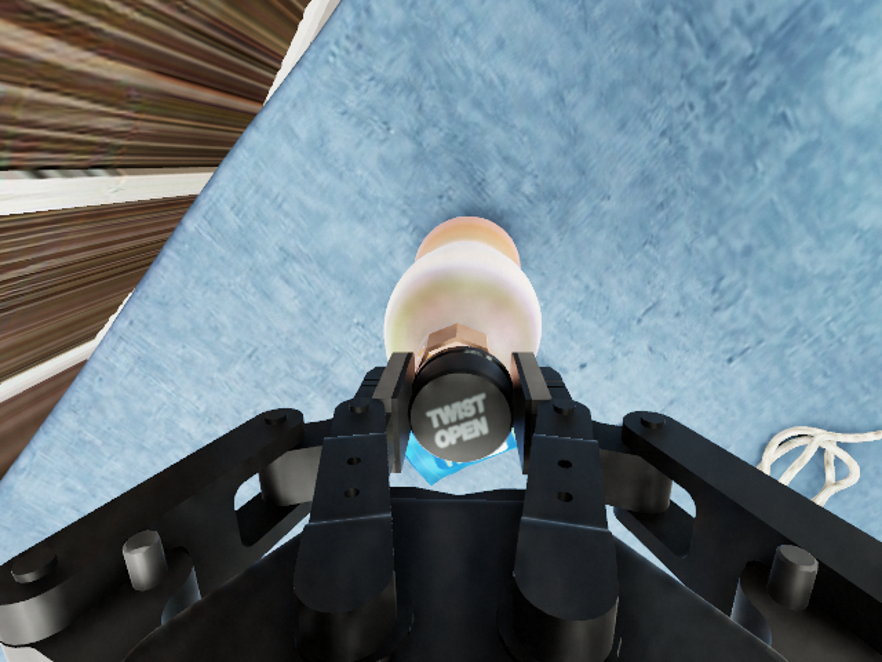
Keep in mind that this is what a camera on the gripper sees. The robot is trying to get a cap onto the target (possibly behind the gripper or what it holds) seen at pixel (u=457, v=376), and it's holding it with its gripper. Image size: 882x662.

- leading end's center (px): (462, 393)
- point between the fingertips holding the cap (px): (462, 387)
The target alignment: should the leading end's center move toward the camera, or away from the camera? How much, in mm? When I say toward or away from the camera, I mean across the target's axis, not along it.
4.9 mm toward
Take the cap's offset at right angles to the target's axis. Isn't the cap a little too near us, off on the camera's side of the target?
No
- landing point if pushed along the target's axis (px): (462, 390)
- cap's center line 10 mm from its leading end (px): (462, 408)
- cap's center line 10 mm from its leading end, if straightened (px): (462, 408)
